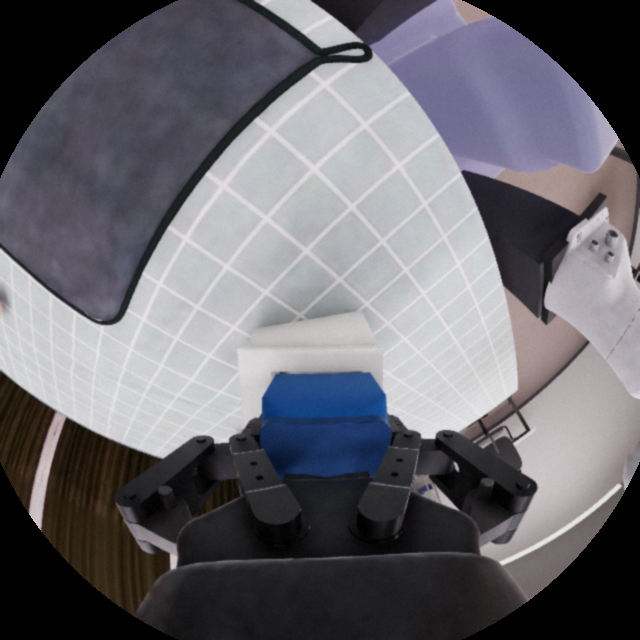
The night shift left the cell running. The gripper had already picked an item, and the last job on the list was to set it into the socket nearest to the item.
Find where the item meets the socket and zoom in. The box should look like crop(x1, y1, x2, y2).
crop(210, 340, 390, 520)
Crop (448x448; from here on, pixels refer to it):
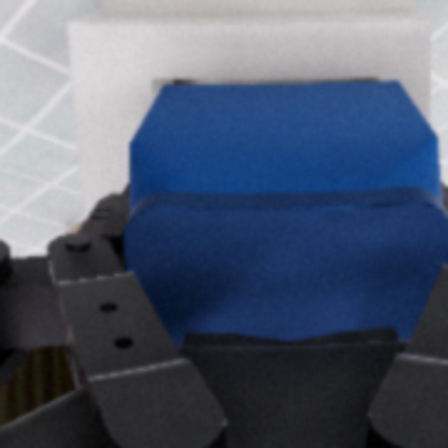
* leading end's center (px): (282, 190)
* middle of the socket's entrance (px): (266, 187)
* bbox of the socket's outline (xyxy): [151, 77, 380, 281]
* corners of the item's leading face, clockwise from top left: (161, 83), (401, 79), (389, 275), (177, 280)
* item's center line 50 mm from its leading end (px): (287, 303)
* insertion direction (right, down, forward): [0.09, 0.01, 1.00]
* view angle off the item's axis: 28°
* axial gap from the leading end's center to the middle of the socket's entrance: 9.6 mm
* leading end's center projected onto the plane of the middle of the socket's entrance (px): (285, 178)

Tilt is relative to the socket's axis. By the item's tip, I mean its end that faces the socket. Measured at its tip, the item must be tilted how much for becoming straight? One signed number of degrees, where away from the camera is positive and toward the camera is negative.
+4°

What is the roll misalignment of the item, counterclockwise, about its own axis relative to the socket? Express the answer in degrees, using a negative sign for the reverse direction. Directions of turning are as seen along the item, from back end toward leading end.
-1

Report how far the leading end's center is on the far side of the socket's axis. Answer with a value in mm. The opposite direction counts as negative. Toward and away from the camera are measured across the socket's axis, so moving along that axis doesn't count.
-4.1

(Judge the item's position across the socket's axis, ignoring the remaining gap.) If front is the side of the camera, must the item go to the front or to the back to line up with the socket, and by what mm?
To the back, 4.1 mm.

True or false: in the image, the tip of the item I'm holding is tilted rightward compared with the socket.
False

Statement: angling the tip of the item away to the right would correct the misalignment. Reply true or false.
true
